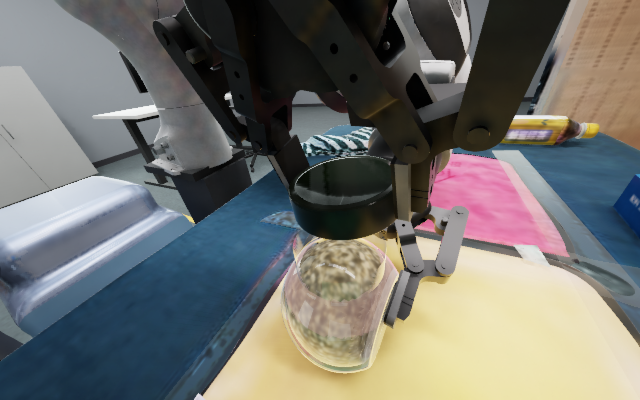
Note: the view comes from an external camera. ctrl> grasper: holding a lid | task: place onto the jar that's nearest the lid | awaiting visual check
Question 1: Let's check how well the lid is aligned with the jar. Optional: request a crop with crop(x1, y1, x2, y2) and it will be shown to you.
crop(260, 140, 420, 300)
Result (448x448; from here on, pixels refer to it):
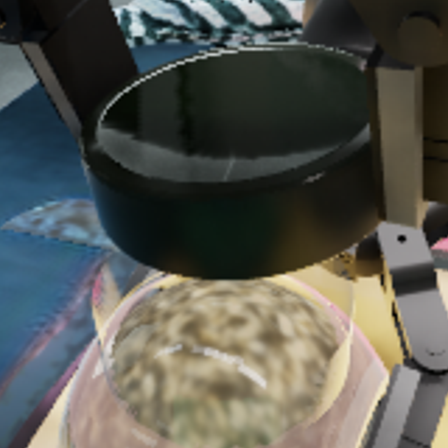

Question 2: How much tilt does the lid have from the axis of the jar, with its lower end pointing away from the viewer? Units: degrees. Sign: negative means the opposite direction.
0

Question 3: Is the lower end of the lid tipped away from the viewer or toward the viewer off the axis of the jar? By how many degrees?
0°

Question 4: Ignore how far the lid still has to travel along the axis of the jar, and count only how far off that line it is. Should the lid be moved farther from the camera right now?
No

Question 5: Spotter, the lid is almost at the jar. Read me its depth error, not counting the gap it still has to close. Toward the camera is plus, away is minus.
-8 mm

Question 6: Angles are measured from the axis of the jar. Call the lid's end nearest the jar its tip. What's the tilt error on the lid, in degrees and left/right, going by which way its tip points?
6° right

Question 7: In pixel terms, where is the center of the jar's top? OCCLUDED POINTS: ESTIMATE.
[222, 317]

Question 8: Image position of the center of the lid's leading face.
[241, 177]

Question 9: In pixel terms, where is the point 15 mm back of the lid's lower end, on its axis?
[233, 117]

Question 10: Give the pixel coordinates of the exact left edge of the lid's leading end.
[100, 194]

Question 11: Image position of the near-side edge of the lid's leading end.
[249, 282]

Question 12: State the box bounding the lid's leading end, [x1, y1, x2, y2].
[98, 106, 400, 283]

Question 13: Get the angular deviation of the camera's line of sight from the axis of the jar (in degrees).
43°

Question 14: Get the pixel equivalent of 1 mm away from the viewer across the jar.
3.1

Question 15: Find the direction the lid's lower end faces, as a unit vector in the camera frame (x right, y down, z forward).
[0.19, 0.83, 0.53]

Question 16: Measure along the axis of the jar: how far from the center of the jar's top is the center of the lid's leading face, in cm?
3.5 cm

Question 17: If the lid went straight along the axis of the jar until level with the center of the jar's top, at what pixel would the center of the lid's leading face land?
[244, 292]

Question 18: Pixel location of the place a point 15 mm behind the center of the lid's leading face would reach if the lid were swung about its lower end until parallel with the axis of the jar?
[240, 117]
